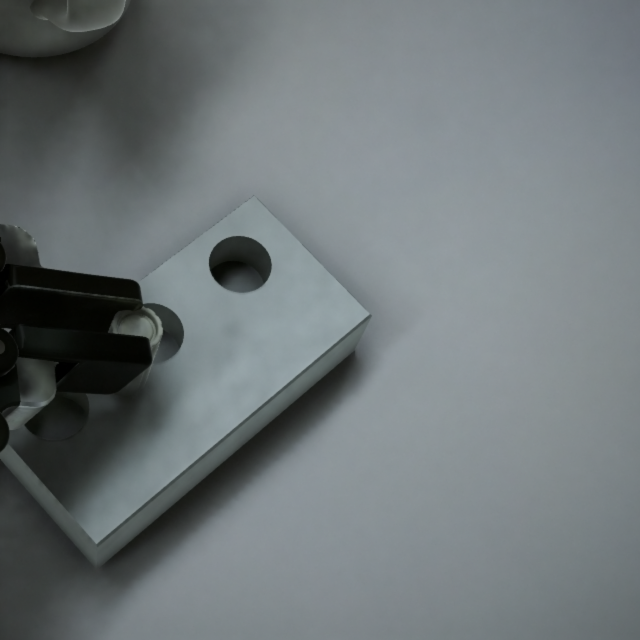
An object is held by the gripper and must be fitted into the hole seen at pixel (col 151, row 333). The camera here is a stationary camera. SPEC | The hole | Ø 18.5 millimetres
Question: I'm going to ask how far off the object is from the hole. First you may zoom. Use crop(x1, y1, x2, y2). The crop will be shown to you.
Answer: crop(0, 220, 270, 490)
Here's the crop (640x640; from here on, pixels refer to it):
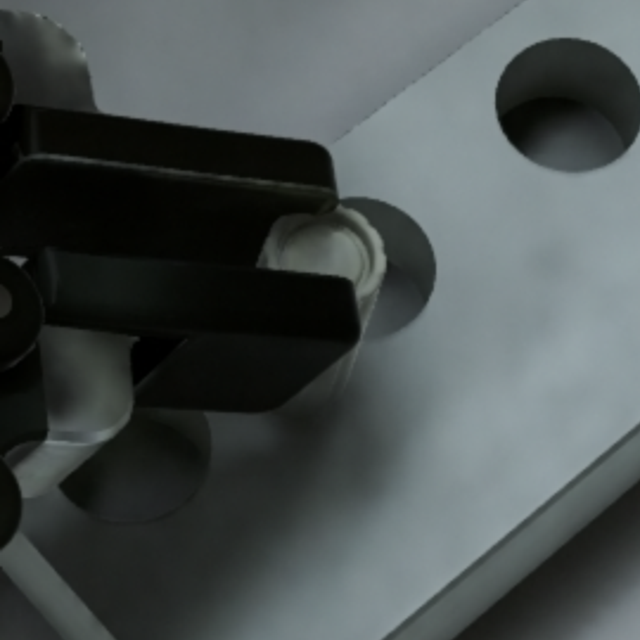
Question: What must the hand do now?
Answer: Tilt the object's top 6° left and 5° closer to the camera, pivoting on its bottom. Shift the object 0.0070 m right and 0.0131 m farther from the camera. Then push it straight in.
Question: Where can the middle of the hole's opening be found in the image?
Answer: (358, 268)
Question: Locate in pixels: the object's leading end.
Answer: (289, 362)
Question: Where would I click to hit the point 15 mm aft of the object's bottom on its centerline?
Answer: (308, 306)
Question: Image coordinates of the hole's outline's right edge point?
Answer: (435, 274)
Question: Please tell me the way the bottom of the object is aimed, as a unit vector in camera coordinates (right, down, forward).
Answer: [-0.28, 0.45, 0.85]
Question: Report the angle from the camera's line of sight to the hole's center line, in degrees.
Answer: 23
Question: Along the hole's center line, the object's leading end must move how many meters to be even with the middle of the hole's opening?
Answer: 0.0012 m
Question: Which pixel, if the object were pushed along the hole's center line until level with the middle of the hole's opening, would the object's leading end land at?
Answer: (289, 365)
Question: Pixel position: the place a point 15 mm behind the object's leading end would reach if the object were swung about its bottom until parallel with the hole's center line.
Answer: (292, 314)
